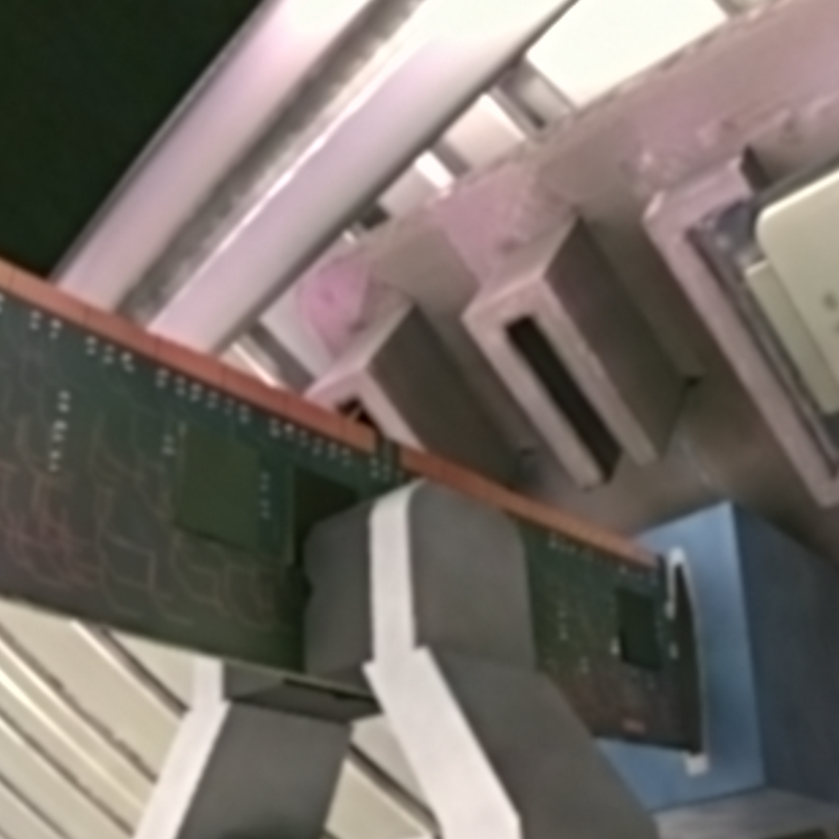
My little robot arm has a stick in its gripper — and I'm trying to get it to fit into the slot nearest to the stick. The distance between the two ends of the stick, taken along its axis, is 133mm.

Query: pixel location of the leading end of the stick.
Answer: (675, 652)
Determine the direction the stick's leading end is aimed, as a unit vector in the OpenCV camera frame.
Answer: [0.65, 0.40, 0.64]
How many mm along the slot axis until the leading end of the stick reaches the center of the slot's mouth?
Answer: 3 mm
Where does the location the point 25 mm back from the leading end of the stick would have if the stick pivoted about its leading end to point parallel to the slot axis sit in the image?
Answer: (577, 610)
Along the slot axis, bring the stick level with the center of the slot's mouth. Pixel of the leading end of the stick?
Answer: (686, 657)
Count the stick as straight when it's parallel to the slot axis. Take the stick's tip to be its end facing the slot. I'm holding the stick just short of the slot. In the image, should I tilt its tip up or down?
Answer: Down
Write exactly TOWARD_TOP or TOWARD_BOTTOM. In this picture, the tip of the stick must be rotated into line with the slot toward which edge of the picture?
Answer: TOWARD_BOTTOM
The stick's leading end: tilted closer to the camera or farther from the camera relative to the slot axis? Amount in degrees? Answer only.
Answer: 3 degrees farther
